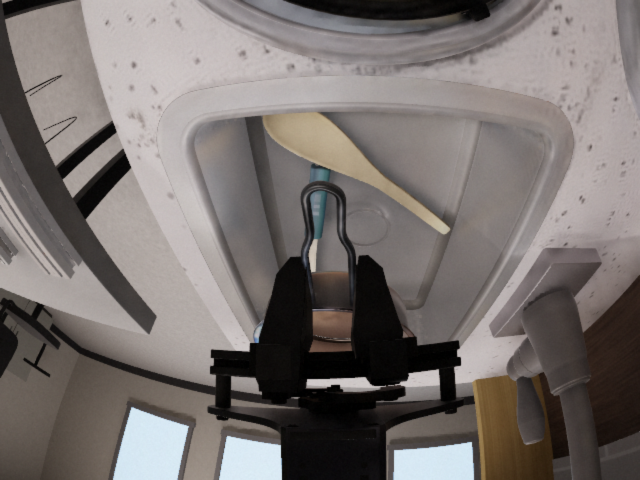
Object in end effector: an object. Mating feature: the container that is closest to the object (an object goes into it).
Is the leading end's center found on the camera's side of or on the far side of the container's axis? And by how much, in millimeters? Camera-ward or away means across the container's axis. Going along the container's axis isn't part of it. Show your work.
Leading end at (336, 310), container at (364, 303)
Gap along the axis ≈ 0.6 mm
Pushed straight in, it lands at (336, 309)
Its miss has a component of 6.0 px away from the camera
Scale that way ≈ 0.81 px/mm
Offset = 6.0 / 0.81 = 7.4 mm
So: far side, 7.4 mm
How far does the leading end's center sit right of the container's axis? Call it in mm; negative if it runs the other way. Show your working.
Leading end at (336, 310), container at (364, 303)
Gap along the axis ≈ 0.6 mm
Pushed straight in, it lands at (336, 309)
Its miss has a component of 27.8 px left
Scale that way ≈ 1.55 px/mm
Offset = 27.8 / 1.55 = 17.9 mm
So: -17.9
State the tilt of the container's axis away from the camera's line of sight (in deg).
58°
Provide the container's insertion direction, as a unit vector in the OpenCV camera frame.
[0.08, -0.70, 0.71]
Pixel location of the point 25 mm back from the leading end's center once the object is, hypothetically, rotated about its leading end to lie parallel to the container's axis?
(334, 344)
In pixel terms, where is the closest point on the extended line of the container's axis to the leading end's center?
(364, 304)
